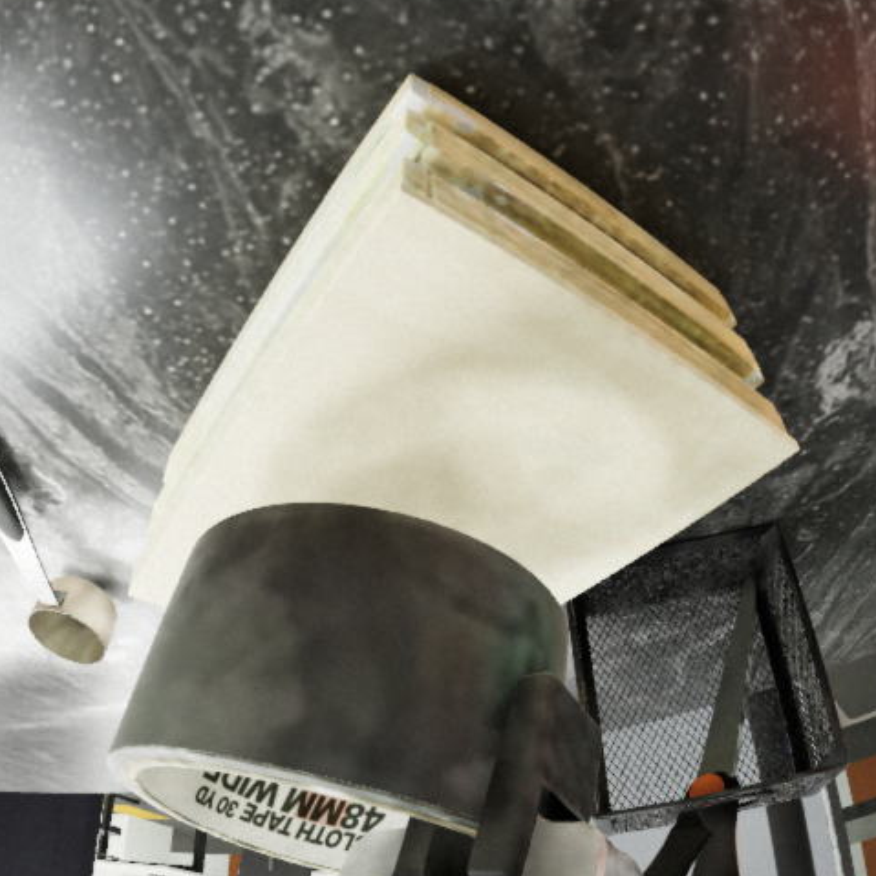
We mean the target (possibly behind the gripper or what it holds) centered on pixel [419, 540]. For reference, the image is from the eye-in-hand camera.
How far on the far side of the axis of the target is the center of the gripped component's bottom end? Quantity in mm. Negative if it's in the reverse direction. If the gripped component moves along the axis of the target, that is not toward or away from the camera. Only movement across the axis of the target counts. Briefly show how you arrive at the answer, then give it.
Leading end at x=372, y=627, target at x=419, y=540
Gap along the axis ≈ 25.9 mm
Pushed straight on, it lands at x=375, y=532
Its miss has a component of 7.7 px toward the camera
Scale that way ≈ 2.24 px/mm
Offset = 7.7 / 2.24 = 3.4 mm
=> -3.4
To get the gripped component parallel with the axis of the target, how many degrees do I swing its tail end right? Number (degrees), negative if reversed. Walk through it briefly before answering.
Leading end at x=372, y=627
30 mm back along its center line: x=342, y=750
If it were straight, that would be at x=369, y=755
The difference has a component of 27.0 px left
At about 4.91 px/mm, that's 27.0 / 4.91 = 5.5 mm
Its tail end leans asin(5.5 / 30) = 11° that way, so its leading end points right
=> 11
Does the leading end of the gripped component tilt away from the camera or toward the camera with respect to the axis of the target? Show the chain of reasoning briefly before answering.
If it were straight, the gripped component would be seen about 64° from end-on
It's seen about 61° from end-on
Its tail end leans 64 - 61 = 3° toward the camera, so its leading end points away from the camera
=> away
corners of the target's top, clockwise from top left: x=402, y=182, x=801, y=449, x=427, y=682, x=125, y=596
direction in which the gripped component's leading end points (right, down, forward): [0.16, -0.69, 0.70]
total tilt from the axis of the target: 11 degrees
